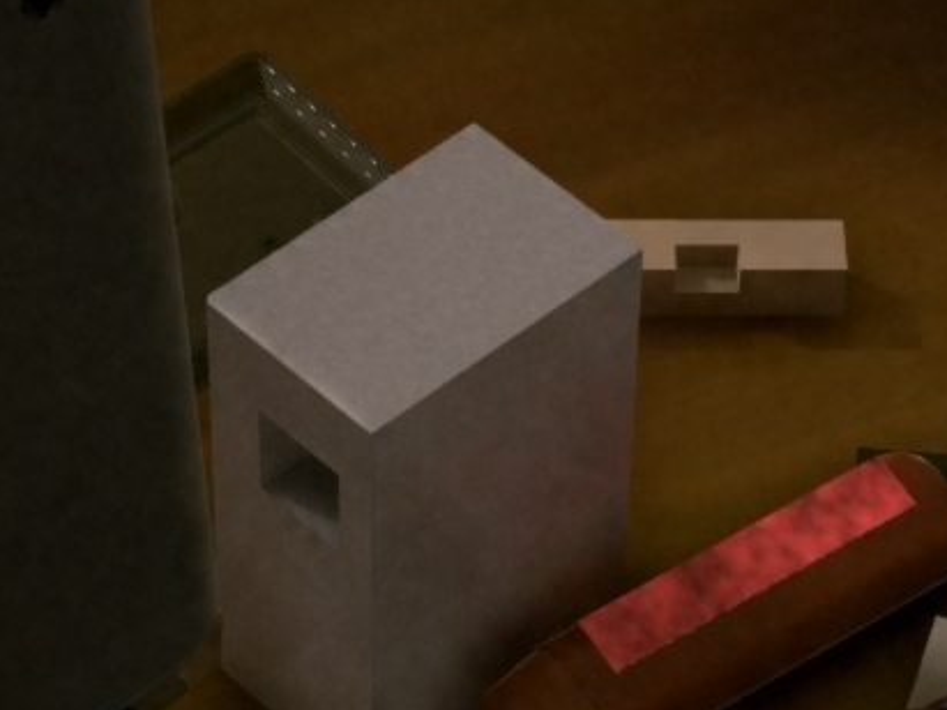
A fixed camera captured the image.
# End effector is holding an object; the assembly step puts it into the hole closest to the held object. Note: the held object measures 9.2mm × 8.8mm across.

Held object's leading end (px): [192, 619]
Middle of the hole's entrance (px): [299, 481]
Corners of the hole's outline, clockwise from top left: [258, 409], [338, 475], [339, 552], [260, 487]
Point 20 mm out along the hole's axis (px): [170, 568]
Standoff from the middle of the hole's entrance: 20.1 mm
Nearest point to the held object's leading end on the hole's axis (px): [169, 569]
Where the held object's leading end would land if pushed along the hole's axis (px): [320, 530]
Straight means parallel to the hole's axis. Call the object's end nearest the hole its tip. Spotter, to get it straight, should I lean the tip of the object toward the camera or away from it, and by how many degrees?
Toward the camera, 10.8°
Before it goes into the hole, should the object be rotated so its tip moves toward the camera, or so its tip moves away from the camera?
It should be rotated so its tip moves toward the camera.
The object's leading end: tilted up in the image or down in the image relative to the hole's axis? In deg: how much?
0.0 degrees
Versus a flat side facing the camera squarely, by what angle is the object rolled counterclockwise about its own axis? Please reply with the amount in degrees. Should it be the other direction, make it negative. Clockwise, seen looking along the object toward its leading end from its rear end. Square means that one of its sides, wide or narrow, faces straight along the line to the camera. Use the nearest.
35.6
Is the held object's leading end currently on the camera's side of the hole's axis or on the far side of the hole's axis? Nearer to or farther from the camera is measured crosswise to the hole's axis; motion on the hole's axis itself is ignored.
Far side
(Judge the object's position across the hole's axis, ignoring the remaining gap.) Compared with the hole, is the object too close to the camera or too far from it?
Too far
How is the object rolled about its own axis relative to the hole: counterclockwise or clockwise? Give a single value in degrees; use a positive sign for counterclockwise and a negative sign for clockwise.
2.4
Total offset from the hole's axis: 6.8 mm
